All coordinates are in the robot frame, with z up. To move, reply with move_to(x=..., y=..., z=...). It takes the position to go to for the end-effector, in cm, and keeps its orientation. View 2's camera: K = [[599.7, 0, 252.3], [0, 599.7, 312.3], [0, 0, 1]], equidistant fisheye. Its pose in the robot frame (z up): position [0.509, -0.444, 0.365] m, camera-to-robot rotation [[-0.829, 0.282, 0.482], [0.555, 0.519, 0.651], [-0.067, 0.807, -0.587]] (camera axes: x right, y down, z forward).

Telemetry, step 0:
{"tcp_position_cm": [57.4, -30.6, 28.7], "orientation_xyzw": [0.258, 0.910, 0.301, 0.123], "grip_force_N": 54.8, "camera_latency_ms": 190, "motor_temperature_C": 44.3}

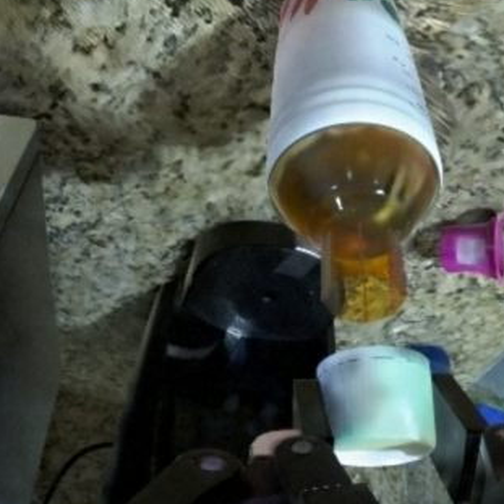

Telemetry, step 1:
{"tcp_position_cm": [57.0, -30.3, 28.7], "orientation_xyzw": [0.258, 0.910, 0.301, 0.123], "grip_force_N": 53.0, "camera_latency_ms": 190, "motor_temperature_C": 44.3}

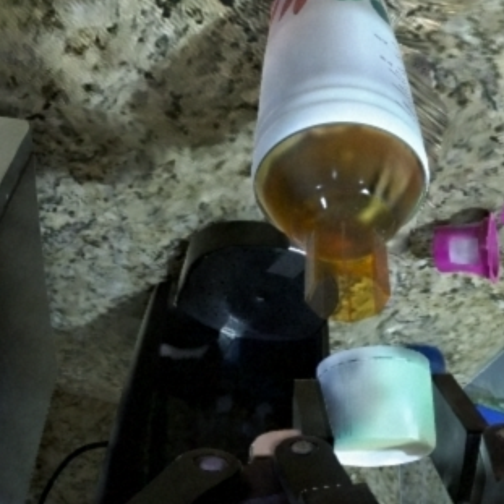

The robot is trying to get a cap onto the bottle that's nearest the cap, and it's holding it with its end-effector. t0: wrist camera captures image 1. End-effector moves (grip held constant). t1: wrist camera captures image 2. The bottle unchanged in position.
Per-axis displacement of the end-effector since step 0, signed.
[-0.4, 0.3, 0.0]

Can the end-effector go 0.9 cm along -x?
move_to(x=56.1, y=-30.3, z=28.7)
